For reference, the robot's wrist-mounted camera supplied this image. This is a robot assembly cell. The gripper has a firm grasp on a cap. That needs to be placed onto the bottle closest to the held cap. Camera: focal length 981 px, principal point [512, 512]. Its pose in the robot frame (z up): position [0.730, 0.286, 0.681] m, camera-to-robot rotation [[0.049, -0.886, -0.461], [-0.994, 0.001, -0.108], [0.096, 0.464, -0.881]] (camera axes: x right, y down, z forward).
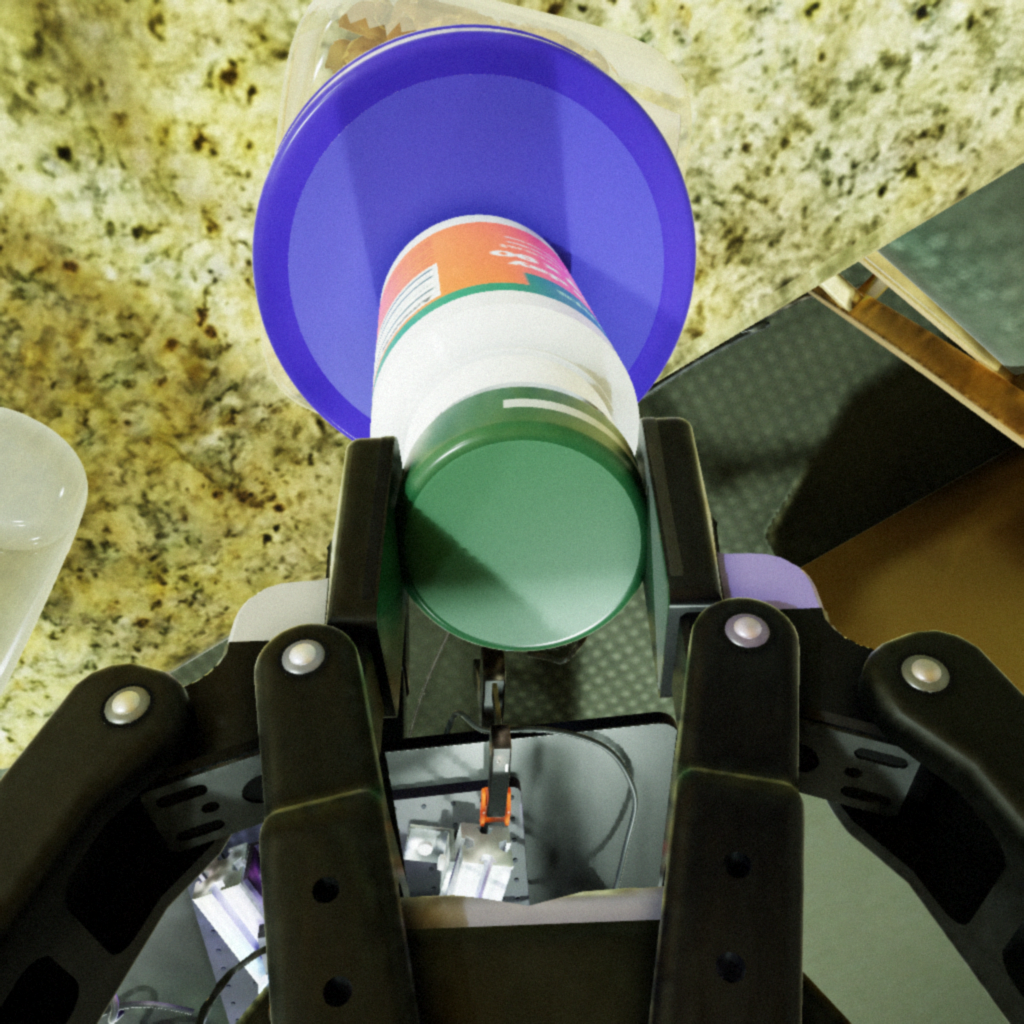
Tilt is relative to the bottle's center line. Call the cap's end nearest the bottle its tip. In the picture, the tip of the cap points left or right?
right
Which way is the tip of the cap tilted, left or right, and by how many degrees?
Right, 5 degrees
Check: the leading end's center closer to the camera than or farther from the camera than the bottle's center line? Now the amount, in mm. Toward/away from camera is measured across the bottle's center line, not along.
1.9 mm closer
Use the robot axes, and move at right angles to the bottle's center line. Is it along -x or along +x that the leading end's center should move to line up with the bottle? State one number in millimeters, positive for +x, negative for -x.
-1.8
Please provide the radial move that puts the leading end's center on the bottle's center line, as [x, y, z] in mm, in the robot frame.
[-1.8, -0.6, 0.0]
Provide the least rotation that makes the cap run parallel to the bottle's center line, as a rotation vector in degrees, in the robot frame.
[5, 0, 0]
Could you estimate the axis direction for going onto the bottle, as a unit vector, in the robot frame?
[0.00, 0.00, -1.00]
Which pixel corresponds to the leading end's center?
[520, 500]
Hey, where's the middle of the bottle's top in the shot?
[518, 489]
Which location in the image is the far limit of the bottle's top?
[540, 583]
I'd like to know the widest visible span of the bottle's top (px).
229
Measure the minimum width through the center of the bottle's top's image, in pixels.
202
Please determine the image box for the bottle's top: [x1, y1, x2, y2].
[406, 382, 631, 584]
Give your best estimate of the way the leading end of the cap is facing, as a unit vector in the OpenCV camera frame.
[-0.01, -0.47, 0.88]
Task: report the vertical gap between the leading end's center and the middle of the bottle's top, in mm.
7.6
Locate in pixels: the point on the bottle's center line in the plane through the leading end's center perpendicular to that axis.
[523, 510]
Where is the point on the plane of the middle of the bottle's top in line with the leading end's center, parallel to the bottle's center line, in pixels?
[515, 479]
